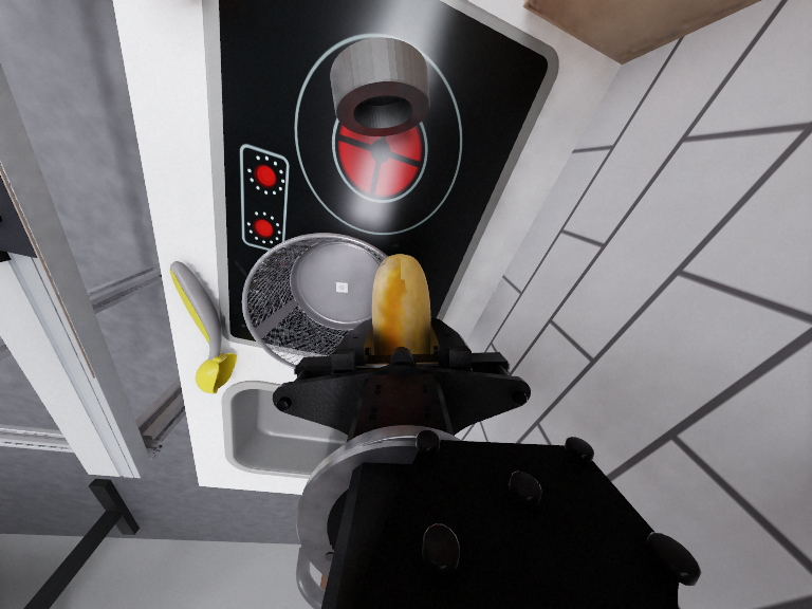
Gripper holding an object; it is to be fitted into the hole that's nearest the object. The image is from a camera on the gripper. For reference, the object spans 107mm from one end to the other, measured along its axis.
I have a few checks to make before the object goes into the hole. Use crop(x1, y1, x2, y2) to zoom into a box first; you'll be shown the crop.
crop(230, 40, 590, 400)
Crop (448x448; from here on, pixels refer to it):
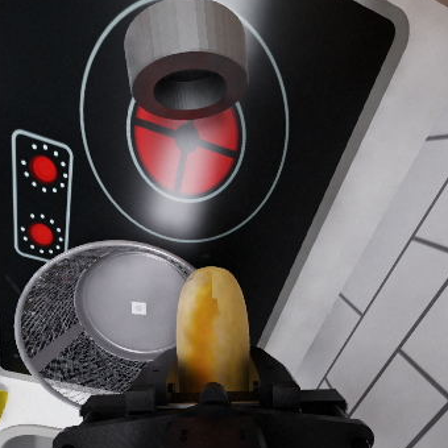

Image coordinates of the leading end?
[210, 266]

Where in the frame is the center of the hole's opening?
[190, 92]

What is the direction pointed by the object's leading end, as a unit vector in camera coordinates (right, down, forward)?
[-0.03, -0.98, -0.21]

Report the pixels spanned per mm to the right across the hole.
2.5

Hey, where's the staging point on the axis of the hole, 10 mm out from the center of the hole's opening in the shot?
[193, 120]

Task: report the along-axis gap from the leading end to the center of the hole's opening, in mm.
68.4

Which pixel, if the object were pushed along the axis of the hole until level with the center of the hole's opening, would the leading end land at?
[192, 102]

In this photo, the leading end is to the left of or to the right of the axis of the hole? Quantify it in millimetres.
0.2 mm right

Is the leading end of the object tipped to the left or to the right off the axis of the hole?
Right

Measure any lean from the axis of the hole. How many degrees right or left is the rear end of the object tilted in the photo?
5° left.

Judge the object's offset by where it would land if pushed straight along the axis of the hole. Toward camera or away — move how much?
7.9 mm toward the camera.

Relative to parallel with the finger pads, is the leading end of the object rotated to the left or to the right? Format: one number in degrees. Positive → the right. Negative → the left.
0
